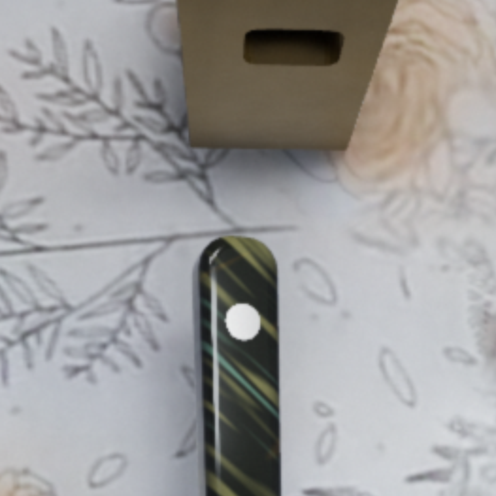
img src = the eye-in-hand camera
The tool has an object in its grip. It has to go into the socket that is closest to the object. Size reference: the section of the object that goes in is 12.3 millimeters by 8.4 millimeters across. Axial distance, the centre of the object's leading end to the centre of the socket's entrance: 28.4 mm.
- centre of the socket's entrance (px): (293, 48)
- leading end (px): (233, 240)
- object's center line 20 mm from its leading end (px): (236, 373)
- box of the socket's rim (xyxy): [243, 28, 346, 66]
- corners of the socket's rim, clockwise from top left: (244, 28), (346, 30), (337, 66), (243, 64)
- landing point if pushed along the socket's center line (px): (231, 48)
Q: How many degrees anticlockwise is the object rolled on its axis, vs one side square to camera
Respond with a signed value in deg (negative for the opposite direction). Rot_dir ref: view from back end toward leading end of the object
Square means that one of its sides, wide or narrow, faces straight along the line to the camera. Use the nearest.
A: -15
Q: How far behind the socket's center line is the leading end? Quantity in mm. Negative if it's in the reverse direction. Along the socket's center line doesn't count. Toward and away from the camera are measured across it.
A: 0.2
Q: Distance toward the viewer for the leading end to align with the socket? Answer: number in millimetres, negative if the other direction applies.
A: 0.2
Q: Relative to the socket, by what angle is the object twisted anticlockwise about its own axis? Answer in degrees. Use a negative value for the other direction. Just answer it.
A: -14
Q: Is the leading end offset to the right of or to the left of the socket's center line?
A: left
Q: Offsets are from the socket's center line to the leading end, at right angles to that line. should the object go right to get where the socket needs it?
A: yes
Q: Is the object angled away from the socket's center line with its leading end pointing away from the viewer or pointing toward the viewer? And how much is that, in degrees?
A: 0°
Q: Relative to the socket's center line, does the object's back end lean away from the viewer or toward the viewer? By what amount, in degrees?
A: 0°
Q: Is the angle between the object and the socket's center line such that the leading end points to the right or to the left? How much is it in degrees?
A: 1° left
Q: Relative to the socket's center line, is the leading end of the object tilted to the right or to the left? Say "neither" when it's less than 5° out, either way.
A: neither
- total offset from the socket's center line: 9.2 mm
